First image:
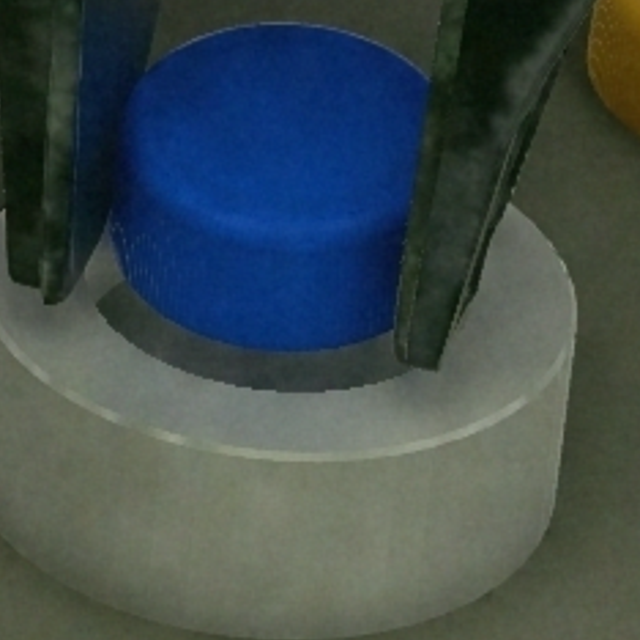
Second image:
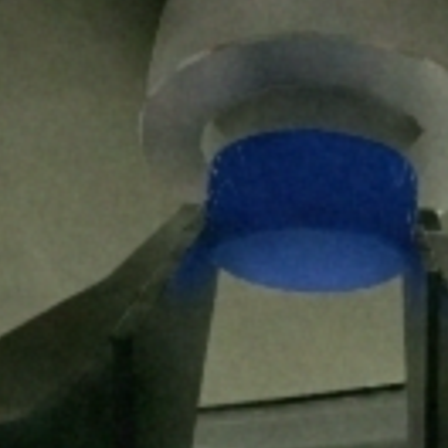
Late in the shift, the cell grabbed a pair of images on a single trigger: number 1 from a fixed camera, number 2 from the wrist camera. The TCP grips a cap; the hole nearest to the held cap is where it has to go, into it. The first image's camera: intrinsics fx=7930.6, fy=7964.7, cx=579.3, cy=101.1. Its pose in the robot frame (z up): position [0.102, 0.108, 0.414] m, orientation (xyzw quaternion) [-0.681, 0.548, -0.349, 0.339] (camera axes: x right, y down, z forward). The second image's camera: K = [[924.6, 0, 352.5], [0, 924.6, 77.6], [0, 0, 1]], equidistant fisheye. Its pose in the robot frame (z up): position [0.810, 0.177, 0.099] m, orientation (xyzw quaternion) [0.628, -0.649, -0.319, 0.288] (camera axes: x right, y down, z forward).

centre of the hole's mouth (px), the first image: (278, 282)
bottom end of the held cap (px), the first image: (282, 236)
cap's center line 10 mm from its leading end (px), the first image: (287, 151)
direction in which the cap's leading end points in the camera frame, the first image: [-0.07, 0.77, 0.64]
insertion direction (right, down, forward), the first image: [-0.10, 0.84, 0.53]
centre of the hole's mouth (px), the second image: (315, 154)
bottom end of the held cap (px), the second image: (313, 178)
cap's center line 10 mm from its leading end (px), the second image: (309, 241)
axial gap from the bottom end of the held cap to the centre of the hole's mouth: 4.6 mm
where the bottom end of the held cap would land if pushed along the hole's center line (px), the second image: (314, 153)
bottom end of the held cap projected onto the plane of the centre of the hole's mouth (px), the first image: (278, 279)
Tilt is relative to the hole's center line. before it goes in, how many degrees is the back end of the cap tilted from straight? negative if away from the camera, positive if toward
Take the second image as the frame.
-8°
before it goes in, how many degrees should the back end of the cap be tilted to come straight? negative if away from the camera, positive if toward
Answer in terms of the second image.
+8°
